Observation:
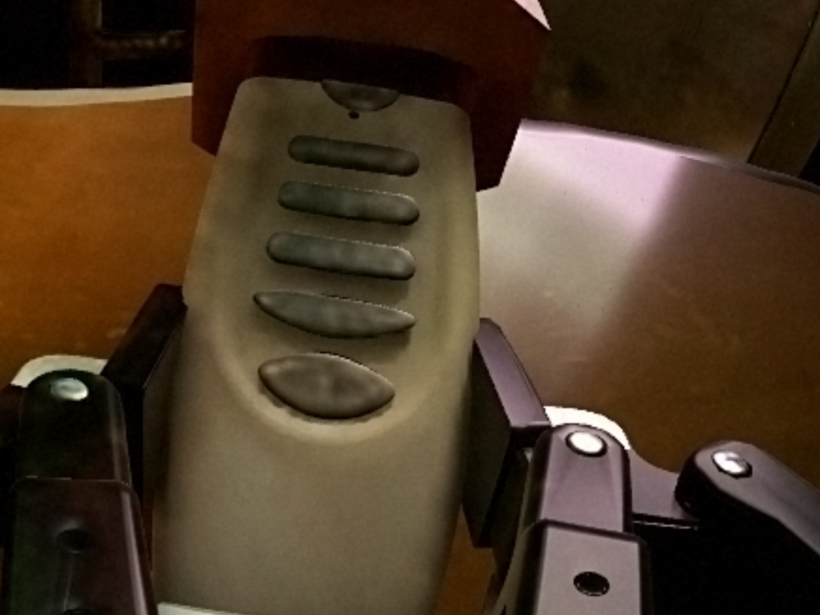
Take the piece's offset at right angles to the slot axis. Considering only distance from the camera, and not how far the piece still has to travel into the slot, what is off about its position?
It is too far from the camera
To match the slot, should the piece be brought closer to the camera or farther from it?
Closer
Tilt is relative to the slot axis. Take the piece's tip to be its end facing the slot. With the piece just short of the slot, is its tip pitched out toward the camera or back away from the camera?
Out toward the camera
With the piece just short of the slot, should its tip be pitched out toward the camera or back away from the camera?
Back away from the camera
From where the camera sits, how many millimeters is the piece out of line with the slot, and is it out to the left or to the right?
1.6 mm, to the left
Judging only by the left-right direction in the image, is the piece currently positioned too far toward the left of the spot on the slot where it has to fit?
Yes
